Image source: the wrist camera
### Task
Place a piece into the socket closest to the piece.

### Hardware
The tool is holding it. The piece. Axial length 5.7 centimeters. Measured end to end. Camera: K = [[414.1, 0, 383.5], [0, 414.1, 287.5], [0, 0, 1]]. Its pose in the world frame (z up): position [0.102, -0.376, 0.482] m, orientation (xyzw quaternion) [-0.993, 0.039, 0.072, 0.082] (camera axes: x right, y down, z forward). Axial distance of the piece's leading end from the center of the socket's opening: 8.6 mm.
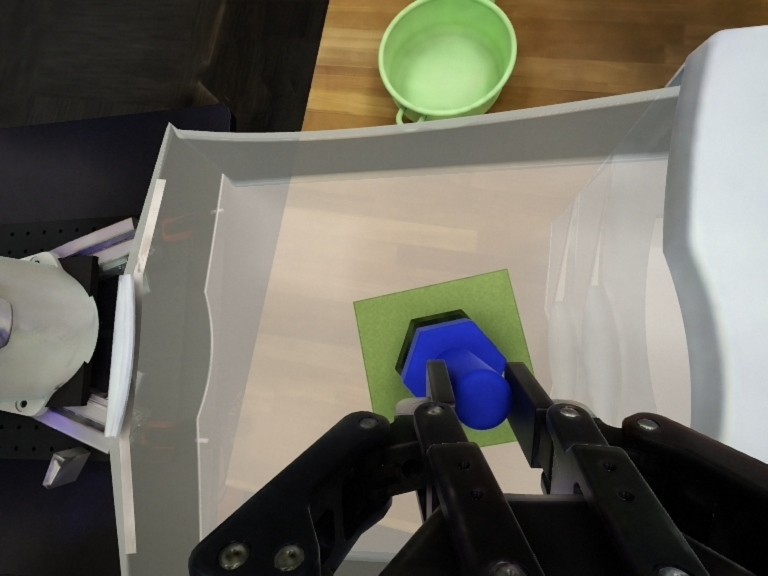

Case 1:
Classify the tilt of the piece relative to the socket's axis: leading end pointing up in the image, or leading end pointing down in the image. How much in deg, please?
up, 12°

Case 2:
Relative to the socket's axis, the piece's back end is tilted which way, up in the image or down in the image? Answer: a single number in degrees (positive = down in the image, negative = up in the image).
12

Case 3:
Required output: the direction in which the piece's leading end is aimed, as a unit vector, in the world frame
[-0.19, 0.22, -0.96]

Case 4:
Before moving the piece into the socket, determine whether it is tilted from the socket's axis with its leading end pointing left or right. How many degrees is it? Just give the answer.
left, 12°

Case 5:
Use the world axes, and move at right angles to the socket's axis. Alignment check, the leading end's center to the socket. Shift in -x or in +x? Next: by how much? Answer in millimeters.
-x, 1.7 mm

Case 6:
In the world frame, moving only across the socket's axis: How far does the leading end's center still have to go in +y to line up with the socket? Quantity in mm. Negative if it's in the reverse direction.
3.1

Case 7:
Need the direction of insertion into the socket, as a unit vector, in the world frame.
[0.00, 0.00, -1.00]

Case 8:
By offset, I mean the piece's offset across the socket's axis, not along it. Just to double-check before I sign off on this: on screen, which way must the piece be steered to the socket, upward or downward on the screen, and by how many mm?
Upward, 3.0 mm

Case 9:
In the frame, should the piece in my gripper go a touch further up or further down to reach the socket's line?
up

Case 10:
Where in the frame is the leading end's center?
(449, 365)

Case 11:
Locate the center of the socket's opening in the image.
(445, 358)

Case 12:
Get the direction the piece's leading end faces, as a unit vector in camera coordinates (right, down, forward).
[-0.06, -0.05, 1.00]

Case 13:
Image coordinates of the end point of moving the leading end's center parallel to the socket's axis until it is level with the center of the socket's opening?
(449, 364)

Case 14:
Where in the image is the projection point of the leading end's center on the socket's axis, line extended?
(445, 359)

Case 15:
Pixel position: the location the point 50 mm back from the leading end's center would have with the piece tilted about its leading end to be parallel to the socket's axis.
(450, 368)
